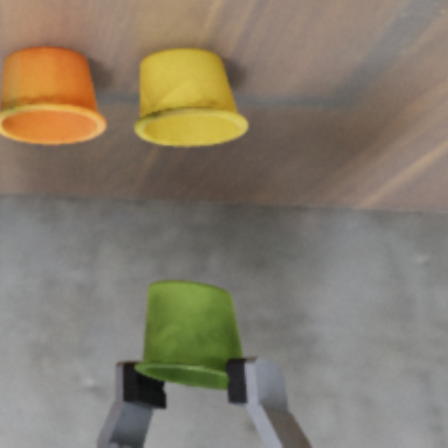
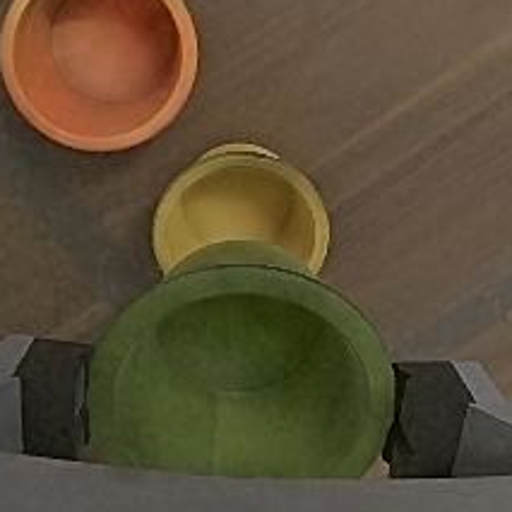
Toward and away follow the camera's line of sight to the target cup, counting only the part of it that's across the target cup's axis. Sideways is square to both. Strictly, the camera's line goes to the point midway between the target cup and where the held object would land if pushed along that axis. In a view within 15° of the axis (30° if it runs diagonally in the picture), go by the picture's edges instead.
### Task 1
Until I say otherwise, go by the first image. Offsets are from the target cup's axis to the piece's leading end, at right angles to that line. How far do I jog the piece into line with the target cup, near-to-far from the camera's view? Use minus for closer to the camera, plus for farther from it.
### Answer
+9.7 mm
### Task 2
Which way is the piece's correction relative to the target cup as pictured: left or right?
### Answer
Right
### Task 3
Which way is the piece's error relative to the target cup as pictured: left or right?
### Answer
Left
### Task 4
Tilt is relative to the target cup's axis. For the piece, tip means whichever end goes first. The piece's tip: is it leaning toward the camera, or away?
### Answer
away
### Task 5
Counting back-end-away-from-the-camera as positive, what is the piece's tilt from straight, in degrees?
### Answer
-3.4 degrees
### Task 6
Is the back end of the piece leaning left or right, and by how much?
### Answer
Left, 4.3°
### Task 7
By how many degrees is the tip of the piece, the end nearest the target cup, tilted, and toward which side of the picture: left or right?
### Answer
4.3° to the right
